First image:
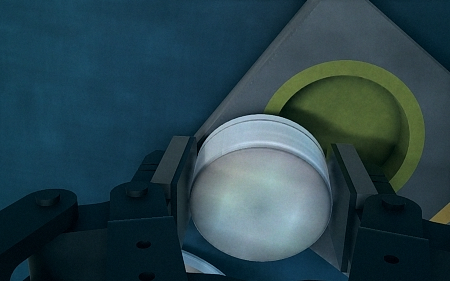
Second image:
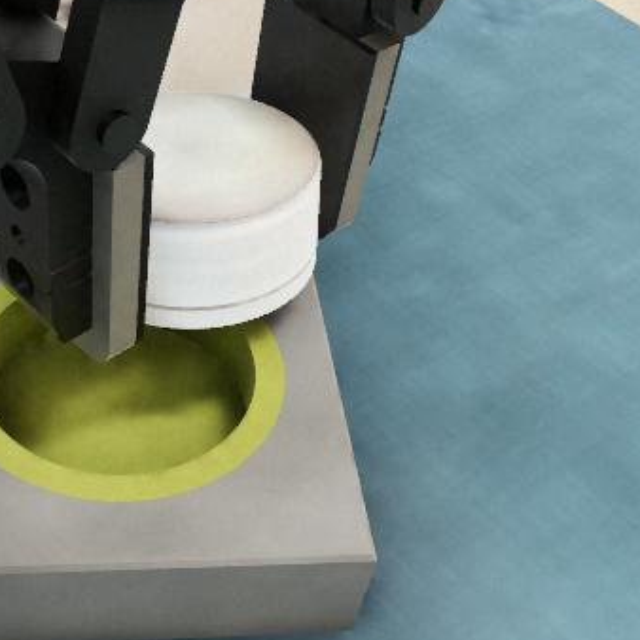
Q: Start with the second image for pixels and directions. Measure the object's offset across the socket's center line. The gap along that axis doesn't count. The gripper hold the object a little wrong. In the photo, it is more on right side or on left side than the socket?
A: Right side
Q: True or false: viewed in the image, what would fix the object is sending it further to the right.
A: False
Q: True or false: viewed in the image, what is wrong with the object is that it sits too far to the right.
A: True
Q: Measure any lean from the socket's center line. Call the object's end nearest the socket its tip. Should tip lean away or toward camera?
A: away
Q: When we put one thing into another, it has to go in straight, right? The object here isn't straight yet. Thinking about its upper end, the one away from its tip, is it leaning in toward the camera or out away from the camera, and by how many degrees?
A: Out away from the camera, 5.7 degrees.
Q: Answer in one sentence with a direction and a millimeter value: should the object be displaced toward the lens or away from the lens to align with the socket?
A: It should be displaced 23.9 mm toward the lens.
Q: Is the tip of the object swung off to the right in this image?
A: Yes.
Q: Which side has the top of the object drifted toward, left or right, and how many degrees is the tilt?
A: Left, 5.4°
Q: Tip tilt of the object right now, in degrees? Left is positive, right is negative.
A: -5.4°
